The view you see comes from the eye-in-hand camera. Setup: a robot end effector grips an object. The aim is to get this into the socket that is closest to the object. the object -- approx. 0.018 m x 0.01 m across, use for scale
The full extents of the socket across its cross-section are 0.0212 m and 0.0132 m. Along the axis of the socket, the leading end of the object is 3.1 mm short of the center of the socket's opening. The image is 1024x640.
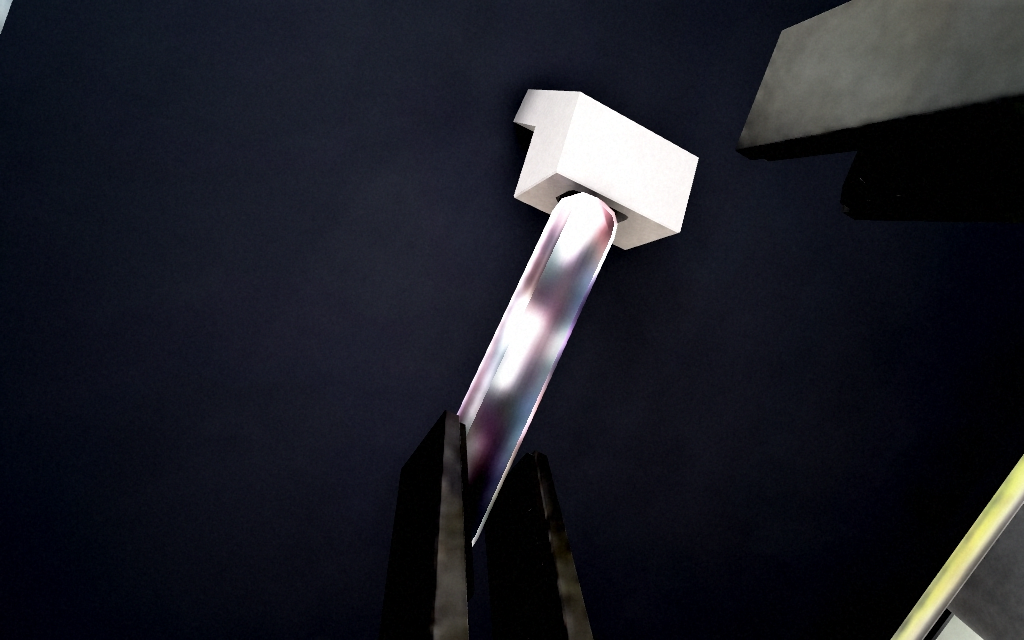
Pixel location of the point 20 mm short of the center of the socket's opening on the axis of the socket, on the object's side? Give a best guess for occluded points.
(573, 269)
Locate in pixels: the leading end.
(594, 200)
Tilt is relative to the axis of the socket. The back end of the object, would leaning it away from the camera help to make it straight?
No
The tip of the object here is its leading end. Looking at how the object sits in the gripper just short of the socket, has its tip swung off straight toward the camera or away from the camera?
Its tip has swung 4.0° toward the camera.
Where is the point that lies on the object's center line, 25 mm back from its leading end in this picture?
(558, 279)
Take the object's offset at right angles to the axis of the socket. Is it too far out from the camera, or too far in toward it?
Too far in toward the camera, 13.4 mm.
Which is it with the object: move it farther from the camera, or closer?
Move it farther from the camera, 13.4 mm.
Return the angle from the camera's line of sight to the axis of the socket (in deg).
66.8
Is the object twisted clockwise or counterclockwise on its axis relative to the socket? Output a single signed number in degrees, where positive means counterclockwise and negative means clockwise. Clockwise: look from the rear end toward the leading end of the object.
-0.8
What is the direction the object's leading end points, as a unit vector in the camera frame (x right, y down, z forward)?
[0.42, -0.90, 0.14]
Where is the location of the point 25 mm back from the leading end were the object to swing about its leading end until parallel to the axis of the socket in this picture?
(571, 282)
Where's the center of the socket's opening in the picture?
(591, 208)
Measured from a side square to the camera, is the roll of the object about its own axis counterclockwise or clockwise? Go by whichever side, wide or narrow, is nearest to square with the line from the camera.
clockwise
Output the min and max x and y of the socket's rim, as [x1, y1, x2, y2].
[555, 190, 627, 225]
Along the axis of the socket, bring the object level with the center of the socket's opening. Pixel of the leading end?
(597, 190)
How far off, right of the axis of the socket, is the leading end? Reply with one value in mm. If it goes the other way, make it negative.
0.3
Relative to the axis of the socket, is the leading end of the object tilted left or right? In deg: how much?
8.6 degrees right
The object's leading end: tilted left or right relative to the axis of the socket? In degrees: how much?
8.6 degrees right
